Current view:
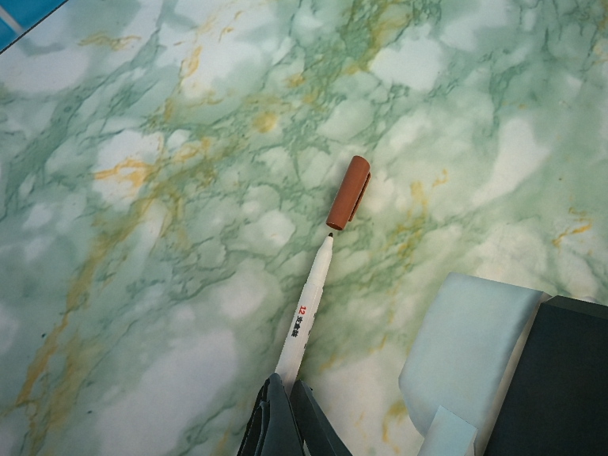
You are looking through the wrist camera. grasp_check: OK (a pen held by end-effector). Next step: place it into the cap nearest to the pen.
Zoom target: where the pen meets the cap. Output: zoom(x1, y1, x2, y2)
zoom(280, 180, 380, 280)
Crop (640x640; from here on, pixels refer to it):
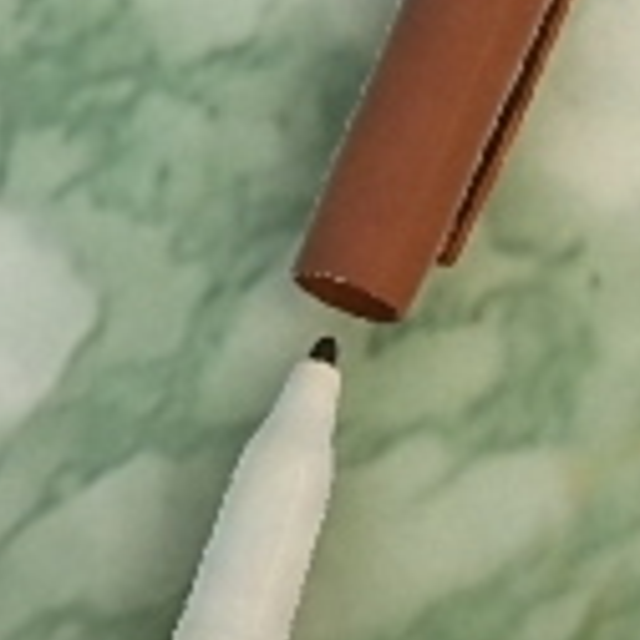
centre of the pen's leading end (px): [329, 336]
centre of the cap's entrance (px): [346, 298]
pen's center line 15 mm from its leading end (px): [279, 489]
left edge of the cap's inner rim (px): [295, 277]
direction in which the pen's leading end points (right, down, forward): [0.32, -0.86, 0.39]
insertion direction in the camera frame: [0.40, -0.89, 0.21]
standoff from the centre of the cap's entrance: 2.5 mm
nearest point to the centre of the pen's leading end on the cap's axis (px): [335, 324]
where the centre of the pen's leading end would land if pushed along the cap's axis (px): [340, 311]

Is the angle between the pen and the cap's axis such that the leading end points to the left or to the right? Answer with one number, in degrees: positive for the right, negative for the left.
-4.7

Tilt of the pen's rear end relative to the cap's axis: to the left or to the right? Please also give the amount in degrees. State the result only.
right, 4.7 degrees

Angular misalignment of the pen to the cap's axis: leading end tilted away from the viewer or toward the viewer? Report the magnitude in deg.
away, 10.9 degrees

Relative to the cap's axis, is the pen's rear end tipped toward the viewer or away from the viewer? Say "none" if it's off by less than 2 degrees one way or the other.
toward

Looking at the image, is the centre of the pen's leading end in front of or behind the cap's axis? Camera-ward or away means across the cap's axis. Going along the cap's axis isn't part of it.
behind
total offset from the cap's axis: 4.9 mm
